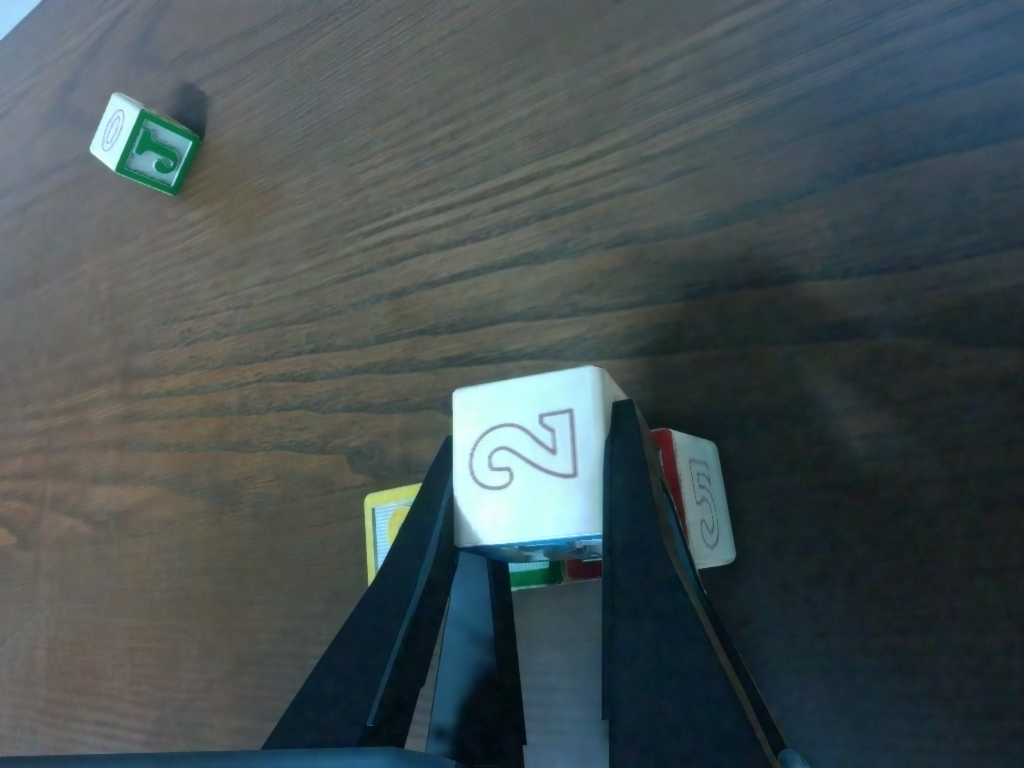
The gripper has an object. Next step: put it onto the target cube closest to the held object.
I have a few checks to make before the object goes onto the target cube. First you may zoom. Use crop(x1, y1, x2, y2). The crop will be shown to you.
crop(440, 300, 830, 690)
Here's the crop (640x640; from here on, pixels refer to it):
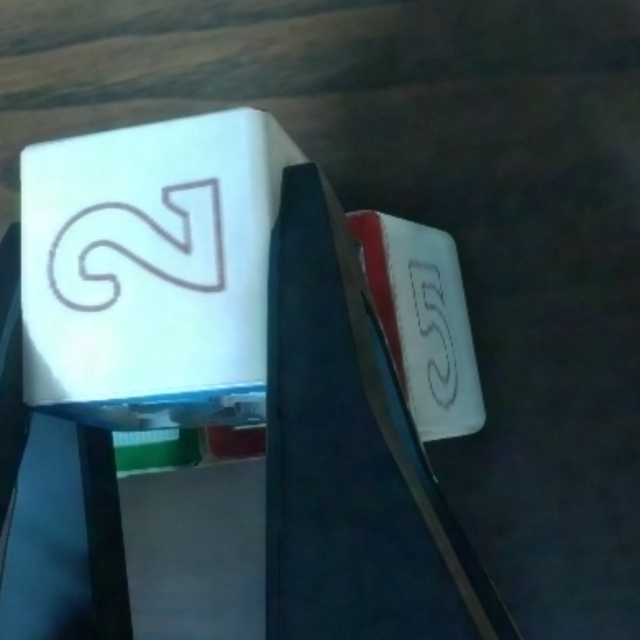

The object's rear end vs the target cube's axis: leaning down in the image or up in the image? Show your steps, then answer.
Leading end at (222, 306)
20 mm back along its center line: (169, 274)
If it were straight, that would be at (139, 299)
The difference has a component of 27.2 px up in the image
At about 8.79 px/mm, that's 27.2 / 8.79 = 3.1 mm
Its rear end leans asin(3.1 / 20) = 9° that way, so its leading end points down in the image
Answer: up

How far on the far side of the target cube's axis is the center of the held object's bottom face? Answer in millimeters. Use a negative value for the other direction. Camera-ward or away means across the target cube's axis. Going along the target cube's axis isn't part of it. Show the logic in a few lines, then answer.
Leading end at (222, 306), target cube at (291, 337)
Gap along the axis ≈ 10.0 mm
Pushed straight on, it lands at (257, 309)
Its miss has a component of 35.4 px farther from the camera
Scale that way ≈ 6.76 px/mm
Offset = 35.4 / 6.76 = 5.2 mm
Answer: 5.2

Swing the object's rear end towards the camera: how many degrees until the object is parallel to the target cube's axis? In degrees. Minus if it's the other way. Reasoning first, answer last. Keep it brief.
Leading end at (222, 306)
20 mm back along its center line: (169, 274)
If it were straight, that would be at (139, 299)
The difference has a component of 26.0 px closer to the camera
At about 7.43 px/mm, that's 26.0 / 7.43 = 3.5 mm
Its rear end leans asin(3.5 / 20) = 10° that way, so its leading end points farther from the camera
Answer: -10

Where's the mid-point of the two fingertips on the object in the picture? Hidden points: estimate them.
(176, 209)

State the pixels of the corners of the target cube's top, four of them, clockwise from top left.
(181, 245), (381, 204), (420, 444), (206, 464)

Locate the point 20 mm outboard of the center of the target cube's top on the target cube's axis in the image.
(219, 334)

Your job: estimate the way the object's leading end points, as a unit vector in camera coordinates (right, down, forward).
[0.38, 0.31, 0.87]
